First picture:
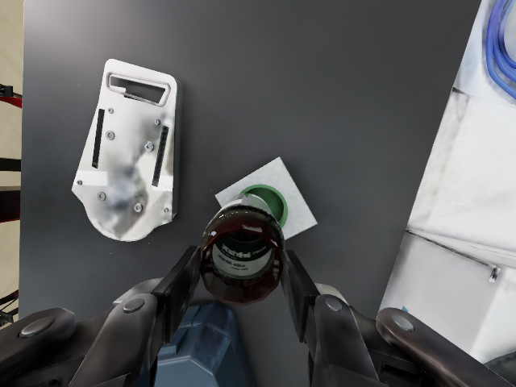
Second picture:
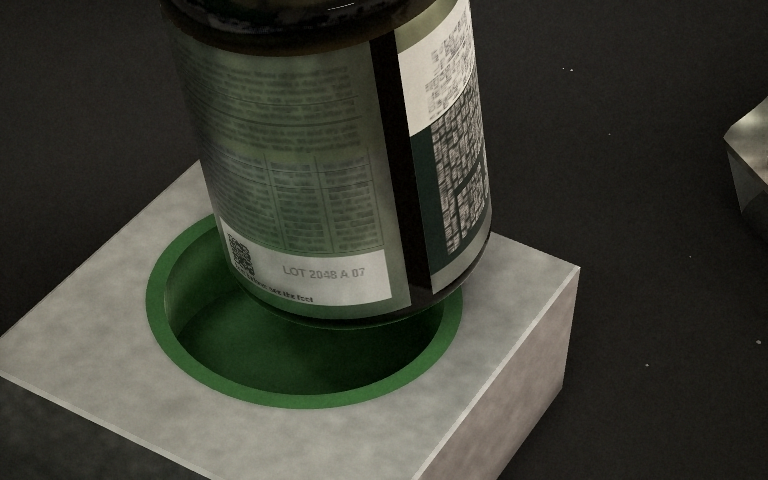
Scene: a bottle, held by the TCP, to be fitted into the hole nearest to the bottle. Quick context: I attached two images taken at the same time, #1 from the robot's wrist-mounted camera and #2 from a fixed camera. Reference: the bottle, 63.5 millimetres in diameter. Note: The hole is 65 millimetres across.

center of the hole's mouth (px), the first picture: (260, 211)
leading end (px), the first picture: (246, 216)
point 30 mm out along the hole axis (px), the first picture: (257, 216)
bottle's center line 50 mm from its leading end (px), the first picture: (245, 229)
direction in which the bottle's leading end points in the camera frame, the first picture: [-0.05, -0.12, 0.99]
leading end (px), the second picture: (359, 239)
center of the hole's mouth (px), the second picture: (304, 294)
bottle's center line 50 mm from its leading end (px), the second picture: (329, 75)
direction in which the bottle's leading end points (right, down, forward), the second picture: [0.12, 0.71, 0.69]
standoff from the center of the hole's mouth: 5.3 mm
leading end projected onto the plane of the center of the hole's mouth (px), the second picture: (359, 256)
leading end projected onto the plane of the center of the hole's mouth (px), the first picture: (247, 215)
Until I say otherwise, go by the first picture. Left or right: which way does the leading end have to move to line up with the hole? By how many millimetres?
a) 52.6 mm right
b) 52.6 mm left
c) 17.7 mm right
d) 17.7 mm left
c
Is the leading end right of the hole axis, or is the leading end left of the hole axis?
left
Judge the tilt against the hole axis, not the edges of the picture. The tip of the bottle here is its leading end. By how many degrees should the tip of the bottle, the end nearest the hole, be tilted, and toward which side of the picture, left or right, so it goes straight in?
10° to the right
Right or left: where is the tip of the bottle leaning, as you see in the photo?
left
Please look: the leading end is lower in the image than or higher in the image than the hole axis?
lower
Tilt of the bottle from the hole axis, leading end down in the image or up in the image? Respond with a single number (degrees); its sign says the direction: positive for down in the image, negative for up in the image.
-1
